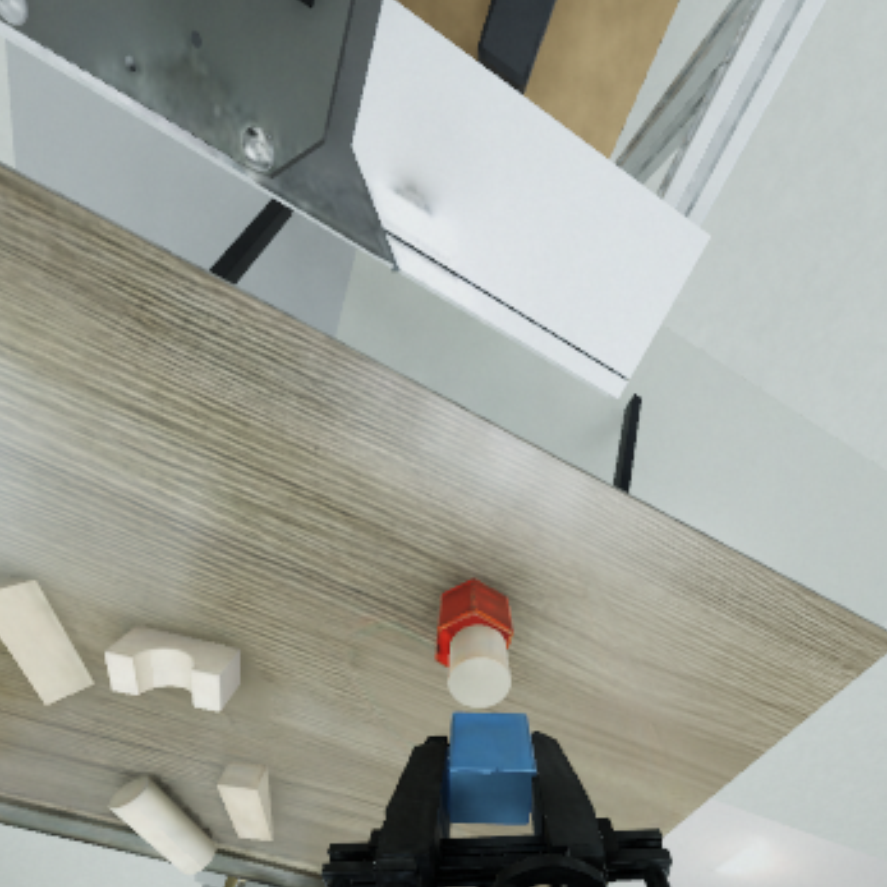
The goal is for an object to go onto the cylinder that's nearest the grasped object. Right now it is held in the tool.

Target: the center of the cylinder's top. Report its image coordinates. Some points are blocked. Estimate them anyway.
[479, 684]
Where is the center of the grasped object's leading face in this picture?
[487, 738]
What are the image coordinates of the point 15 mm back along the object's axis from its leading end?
[489, 767]
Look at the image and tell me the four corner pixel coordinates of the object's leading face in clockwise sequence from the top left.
[451, 710], [527, 712], [521, 764], [451, 762]
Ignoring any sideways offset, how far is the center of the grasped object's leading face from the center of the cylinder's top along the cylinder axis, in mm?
30.5 mm
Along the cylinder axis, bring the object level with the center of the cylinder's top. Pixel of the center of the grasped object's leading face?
[485, 691]
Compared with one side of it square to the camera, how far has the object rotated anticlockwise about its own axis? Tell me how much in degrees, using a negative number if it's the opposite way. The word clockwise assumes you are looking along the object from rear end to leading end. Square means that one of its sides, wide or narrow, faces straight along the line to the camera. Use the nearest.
-5
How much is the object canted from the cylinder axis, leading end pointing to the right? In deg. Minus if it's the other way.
+1
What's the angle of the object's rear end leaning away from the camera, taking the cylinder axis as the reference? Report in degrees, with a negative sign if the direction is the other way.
-1
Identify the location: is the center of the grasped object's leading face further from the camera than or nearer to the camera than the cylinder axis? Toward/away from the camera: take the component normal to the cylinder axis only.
Further
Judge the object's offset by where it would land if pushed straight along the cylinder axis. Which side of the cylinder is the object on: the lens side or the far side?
the far side
